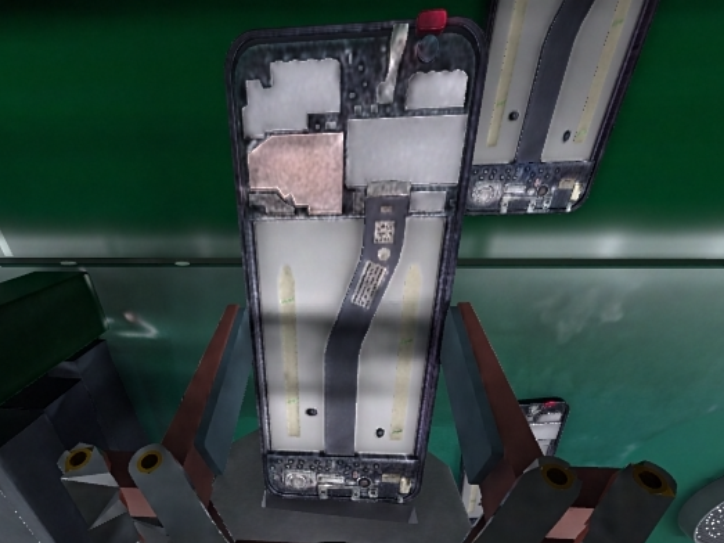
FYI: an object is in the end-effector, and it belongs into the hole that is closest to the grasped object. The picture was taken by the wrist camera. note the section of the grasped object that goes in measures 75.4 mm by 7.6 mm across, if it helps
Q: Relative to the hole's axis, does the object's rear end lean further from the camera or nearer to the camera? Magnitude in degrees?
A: further, 8°
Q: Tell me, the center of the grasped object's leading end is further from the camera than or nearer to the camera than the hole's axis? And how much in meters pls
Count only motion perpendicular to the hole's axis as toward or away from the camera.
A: further, 0.0002 m
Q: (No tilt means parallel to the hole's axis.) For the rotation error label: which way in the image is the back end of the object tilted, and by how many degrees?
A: Left, 7°
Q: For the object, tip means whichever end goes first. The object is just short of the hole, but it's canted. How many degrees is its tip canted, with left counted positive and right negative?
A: -7°
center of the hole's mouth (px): (339, 506)
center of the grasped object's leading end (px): (340, 496)
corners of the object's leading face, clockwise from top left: (277, 488), (406, 494), (409, 504), (274, 498)
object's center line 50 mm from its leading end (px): (343, 406)
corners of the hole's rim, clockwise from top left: (265, 490), (414, 506), (418, 524), (260, 507)
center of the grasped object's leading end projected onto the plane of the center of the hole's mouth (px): (338, 506)
